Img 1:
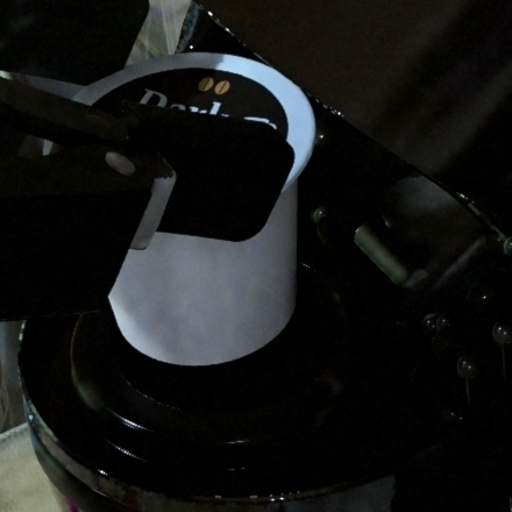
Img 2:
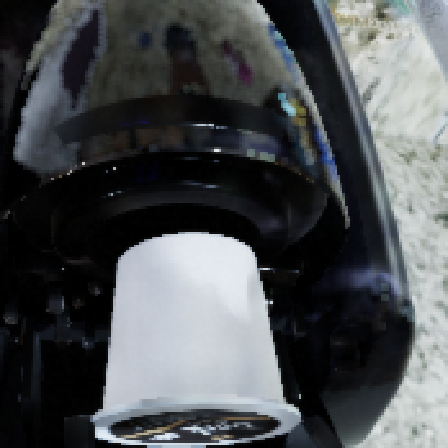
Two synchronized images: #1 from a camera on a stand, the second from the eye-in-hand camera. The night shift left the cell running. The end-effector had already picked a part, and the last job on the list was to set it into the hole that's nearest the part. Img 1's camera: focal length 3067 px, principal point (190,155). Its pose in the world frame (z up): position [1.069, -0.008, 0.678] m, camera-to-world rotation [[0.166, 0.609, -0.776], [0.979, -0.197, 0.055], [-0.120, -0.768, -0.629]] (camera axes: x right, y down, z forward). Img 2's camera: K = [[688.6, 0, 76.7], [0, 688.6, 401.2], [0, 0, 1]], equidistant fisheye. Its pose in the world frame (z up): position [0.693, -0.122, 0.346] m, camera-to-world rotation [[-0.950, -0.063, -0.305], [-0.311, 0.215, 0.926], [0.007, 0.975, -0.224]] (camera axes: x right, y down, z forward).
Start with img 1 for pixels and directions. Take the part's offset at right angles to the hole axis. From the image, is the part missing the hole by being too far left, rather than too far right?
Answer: Yes
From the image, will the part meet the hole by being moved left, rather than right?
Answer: No
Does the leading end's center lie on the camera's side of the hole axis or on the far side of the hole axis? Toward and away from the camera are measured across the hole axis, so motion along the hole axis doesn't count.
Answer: far side
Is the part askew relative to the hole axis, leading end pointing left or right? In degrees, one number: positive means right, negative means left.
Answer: 0
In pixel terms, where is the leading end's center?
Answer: (206,302)
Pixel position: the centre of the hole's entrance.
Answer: (228,329)
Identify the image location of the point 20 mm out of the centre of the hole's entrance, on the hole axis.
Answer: (216,254)
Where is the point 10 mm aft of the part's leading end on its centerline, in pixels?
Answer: (199,265)
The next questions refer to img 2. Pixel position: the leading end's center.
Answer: (186,264)
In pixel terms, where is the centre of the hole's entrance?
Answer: (172,246)
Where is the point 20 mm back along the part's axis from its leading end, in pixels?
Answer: (191,337)
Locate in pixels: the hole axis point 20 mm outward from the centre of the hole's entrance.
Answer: (177,316)
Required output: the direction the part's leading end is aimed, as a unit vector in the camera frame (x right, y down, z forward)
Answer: [0.00, -0.97, 0.23]
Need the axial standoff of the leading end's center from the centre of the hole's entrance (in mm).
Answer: 7
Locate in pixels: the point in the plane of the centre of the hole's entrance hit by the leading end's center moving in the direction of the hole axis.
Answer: (185,242)
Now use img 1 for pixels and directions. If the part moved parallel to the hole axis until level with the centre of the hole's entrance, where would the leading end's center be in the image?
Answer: (209,326)
